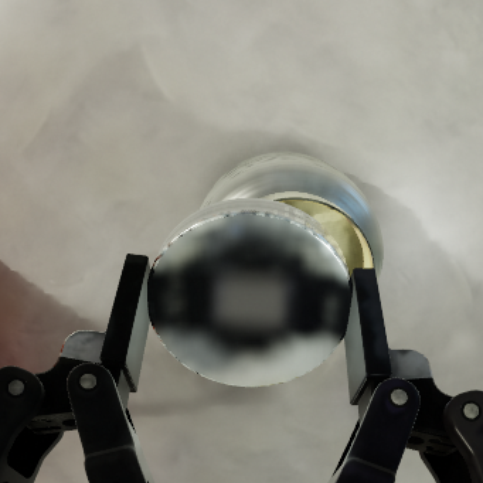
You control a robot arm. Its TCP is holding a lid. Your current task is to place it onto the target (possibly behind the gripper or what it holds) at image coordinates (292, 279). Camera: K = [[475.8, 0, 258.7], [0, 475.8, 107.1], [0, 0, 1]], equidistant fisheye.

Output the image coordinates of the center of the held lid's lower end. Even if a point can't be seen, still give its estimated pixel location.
(250, 289)

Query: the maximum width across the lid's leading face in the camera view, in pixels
195 px

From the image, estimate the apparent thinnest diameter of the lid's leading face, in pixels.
169 px

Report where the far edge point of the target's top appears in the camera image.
(299, 352)

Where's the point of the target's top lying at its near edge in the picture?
(284, 197)

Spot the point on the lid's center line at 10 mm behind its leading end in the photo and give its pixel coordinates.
(249, 304)

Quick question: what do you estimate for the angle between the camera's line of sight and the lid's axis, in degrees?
28.1°

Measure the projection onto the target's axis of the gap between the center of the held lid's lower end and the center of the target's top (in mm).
11.2 mm

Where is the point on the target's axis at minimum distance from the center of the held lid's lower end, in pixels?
(295, 290)

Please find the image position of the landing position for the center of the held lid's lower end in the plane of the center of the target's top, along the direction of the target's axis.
(250, 278)

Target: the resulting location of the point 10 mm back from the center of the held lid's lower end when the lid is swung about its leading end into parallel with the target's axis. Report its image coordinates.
(250, 301)

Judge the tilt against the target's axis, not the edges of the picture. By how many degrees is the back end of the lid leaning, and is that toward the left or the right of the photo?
1.9°, toward the left.

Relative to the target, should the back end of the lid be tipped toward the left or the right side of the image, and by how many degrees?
Toward the right side, 1.9 degrees

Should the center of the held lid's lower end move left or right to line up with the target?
Right

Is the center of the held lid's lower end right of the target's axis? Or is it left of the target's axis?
Left

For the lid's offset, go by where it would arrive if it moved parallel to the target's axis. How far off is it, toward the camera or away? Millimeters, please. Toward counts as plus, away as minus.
+2.2 mm

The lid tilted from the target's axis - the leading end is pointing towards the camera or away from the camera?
Towards
